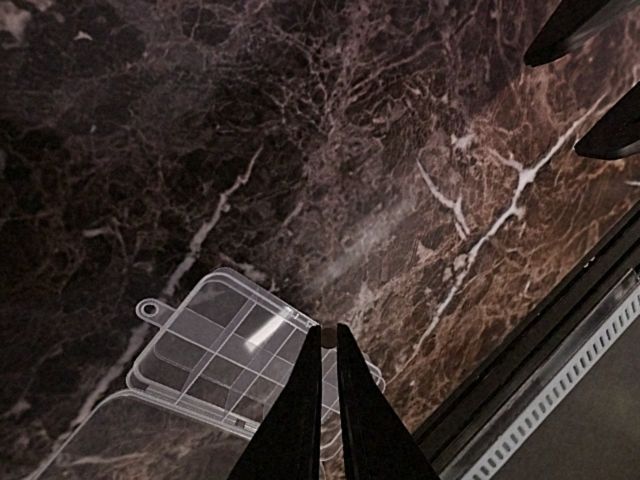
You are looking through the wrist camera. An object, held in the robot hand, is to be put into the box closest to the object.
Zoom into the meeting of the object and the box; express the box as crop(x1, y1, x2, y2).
crop(190, 220, 420, 450)
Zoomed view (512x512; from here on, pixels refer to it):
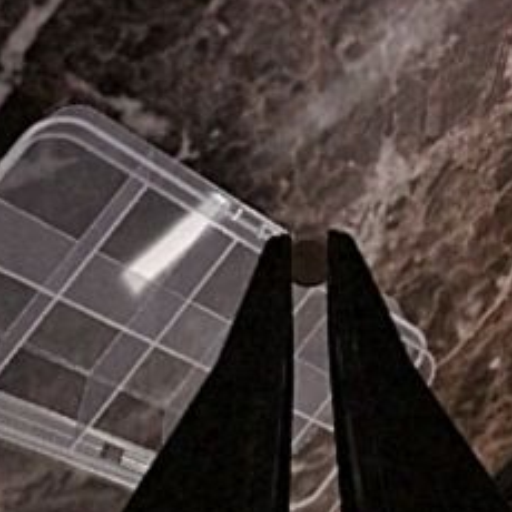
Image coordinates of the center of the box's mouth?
(238, 313)
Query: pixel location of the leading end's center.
(308, 252)
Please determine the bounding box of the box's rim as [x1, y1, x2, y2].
[156, 240, 313, 382]
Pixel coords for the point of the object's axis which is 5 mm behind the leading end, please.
(308, 266)
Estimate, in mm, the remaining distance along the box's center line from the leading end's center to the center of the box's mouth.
3 mm
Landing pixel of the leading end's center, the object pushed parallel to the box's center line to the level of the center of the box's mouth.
(304, 243)
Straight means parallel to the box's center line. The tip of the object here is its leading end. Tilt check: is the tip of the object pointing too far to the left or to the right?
right
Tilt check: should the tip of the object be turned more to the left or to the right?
left
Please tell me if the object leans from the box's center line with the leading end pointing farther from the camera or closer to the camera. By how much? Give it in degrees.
5 deg farther
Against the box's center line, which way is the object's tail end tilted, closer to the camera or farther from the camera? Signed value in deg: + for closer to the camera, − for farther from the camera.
5
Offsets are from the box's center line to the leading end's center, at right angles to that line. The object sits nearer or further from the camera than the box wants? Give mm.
Nearer, 11 mm.
